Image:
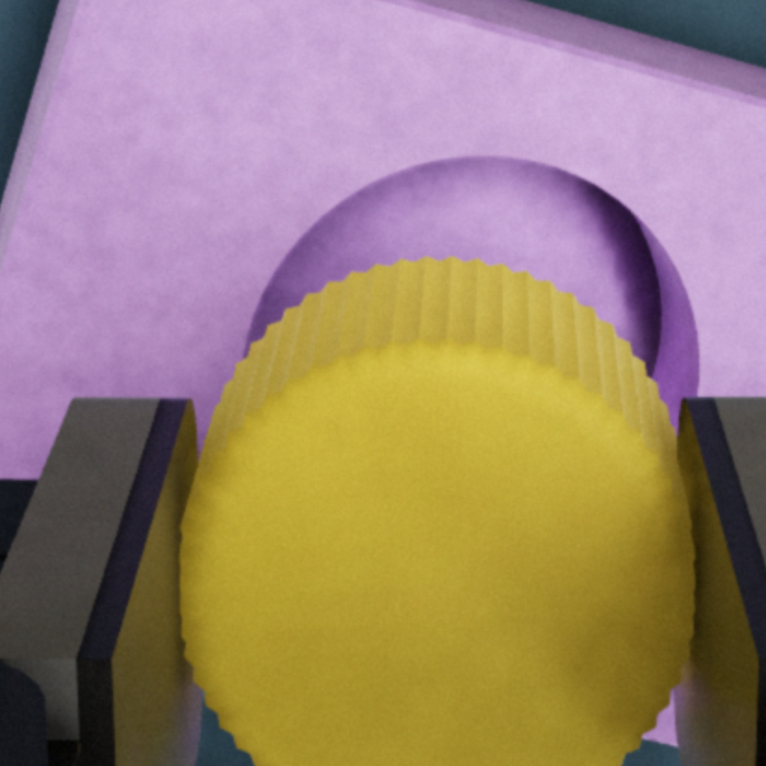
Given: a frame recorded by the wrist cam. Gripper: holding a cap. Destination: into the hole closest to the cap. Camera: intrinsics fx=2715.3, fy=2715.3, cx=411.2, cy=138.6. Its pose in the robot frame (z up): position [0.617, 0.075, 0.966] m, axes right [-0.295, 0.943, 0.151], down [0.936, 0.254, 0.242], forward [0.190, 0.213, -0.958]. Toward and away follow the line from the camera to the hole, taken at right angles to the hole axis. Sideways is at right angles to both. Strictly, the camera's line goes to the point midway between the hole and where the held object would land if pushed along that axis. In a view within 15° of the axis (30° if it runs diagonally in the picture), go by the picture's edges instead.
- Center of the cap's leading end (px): (441, 486)
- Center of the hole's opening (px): (472, 381)
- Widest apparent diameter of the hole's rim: 466 px
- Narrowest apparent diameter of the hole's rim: 432 px
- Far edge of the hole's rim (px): (564, 573)
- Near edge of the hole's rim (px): (376, 180)
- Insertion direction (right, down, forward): [-0.15, -0.24, 0.96]
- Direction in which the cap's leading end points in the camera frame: [0.03, -0.21, 0.98]
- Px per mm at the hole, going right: 14.4
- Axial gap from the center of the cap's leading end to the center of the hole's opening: 21.4 mm
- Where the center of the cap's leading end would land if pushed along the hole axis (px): (391, 373)
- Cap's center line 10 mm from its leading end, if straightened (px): (469, 549)
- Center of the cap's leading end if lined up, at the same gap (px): (532, 494)

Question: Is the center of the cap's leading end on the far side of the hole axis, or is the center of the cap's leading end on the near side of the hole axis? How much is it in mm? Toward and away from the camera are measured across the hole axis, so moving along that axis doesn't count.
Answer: 3.2 mm to the near side

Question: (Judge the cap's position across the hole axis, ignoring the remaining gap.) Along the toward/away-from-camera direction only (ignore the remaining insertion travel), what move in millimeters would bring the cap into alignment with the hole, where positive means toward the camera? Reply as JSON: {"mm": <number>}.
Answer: {"mm": -3.2}

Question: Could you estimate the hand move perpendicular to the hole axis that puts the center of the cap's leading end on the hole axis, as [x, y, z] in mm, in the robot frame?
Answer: [-0.9, 5.7, 0.0]

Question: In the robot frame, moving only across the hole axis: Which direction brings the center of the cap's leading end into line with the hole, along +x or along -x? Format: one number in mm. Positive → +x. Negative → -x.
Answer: -0.9

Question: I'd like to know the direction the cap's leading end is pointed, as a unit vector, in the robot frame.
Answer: [-0.02, 0.18, -0.98]

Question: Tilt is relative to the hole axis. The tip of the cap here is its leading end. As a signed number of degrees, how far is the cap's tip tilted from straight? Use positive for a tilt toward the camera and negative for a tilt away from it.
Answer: -6°

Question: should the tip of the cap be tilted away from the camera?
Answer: no

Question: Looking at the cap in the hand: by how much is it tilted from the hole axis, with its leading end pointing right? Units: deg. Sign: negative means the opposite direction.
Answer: 9

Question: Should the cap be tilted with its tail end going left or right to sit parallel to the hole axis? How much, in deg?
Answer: 9° right

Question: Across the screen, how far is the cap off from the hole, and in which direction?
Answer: 4.8 mm to the left

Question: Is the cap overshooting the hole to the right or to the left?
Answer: left

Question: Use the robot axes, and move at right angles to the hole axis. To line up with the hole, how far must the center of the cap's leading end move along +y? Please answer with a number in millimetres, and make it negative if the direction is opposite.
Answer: 5.7
